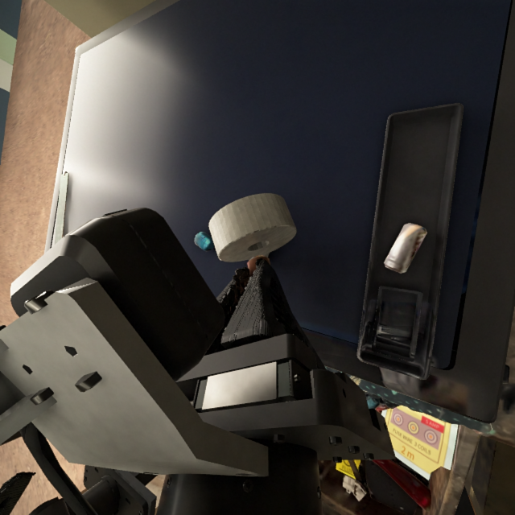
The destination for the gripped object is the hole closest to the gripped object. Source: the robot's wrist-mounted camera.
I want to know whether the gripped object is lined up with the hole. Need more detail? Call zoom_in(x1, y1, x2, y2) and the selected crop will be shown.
zoom_in(200, 190, 300, 290)
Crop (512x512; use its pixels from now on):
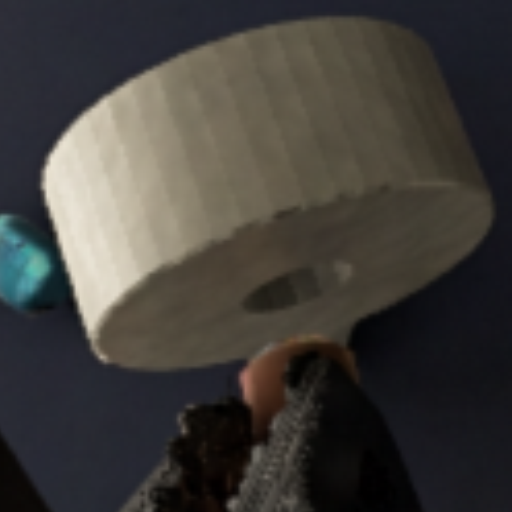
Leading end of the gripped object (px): [293, 352]
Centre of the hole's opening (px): [297, 288]
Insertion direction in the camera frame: [-0.32, -0.91, 0.25]
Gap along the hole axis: 10 mm
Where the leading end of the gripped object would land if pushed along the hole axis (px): [271, 288]
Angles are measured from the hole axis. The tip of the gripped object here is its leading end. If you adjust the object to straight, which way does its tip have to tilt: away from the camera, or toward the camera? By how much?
Toward the camera, 9 degrees
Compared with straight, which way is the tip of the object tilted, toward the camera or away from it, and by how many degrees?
Away from the camera, 9°
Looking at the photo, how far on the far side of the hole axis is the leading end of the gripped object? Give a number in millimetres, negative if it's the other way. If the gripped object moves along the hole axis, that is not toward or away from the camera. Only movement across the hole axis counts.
-4
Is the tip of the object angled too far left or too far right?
Too far right
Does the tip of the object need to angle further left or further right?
Further left
